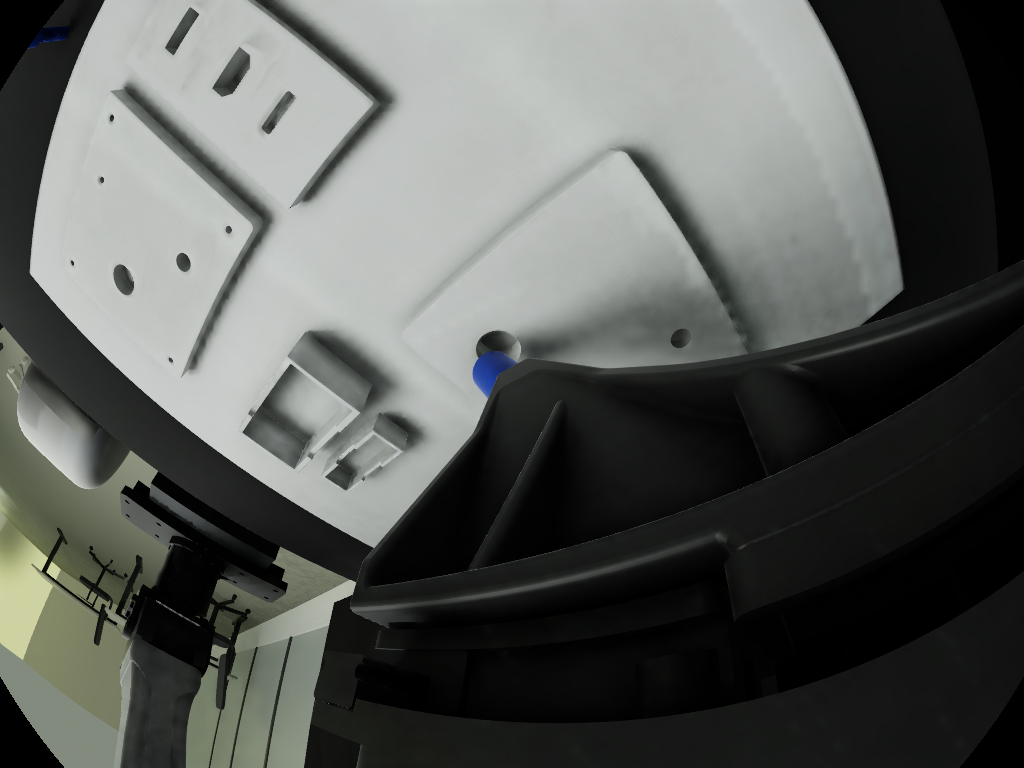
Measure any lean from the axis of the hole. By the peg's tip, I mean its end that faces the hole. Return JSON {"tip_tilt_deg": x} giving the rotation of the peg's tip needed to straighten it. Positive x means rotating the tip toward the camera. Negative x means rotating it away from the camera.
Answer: {"tip_tilt_deg": 18}
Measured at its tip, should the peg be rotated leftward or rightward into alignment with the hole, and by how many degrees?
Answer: Rightward, 19°
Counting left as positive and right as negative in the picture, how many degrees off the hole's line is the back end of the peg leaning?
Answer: -19°
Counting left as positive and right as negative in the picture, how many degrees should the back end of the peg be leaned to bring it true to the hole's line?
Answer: 19°
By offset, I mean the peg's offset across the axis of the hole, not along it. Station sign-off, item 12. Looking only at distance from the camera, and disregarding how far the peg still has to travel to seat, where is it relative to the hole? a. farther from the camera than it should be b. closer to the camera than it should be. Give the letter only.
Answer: a
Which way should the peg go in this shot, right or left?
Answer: It should go right.
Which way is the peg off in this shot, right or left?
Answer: It's off to the left.
